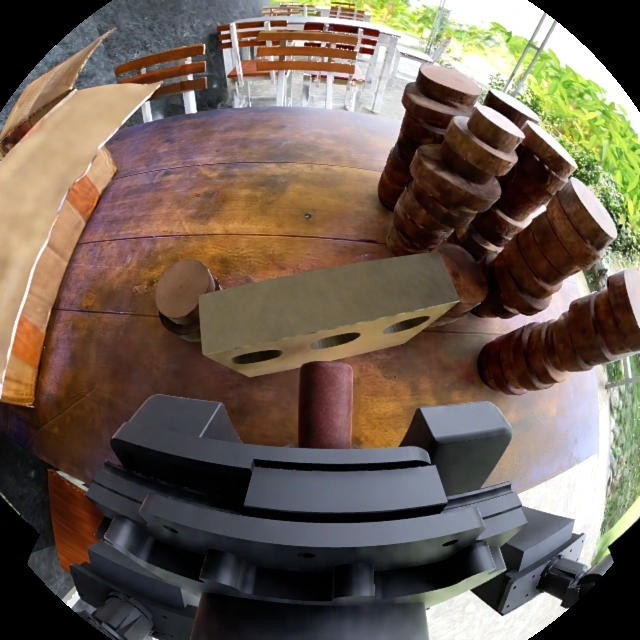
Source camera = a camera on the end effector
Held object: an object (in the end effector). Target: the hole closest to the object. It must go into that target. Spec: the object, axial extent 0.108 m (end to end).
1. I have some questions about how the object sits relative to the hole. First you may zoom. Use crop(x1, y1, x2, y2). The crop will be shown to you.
crop(230, 280, 400, 450)
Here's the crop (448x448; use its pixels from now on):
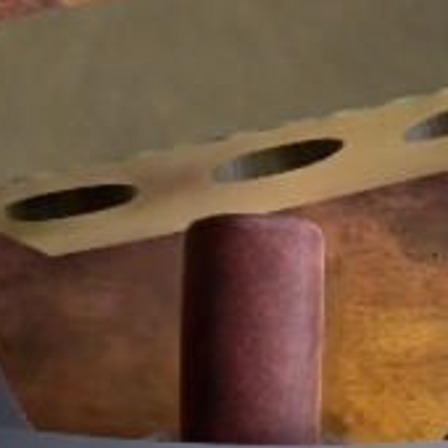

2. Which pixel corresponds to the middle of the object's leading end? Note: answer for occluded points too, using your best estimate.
[252, 219]

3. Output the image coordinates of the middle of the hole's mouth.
[275, 162]

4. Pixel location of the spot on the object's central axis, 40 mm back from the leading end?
[249, 394]

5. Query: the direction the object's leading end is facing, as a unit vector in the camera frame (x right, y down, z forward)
[0.02, -0.95, 0.31]

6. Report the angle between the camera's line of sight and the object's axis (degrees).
81°

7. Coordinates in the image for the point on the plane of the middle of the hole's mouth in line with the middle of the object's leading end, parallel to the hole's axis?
[239, 162]

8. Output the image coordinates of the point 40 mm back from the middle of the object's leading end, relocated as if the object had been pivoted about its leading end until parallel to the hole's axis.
[292, 389]

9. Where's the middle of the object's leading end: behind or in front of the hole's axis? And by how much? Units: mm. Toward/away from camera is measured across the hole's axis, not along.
Hard to tell from this view: probably between 12 mm in front and 1 mm behind. A closer look or another angle would help.

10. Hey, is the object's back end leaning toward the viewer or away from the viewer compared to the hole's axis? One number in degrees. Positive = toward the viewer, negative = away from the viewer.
1

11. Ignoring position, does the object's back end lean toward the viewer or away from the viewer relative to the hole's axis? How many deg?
Toward, 1°

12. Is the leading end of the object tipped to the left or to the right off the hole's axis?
Right

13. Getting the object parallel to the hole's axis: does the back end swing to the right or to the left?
Right
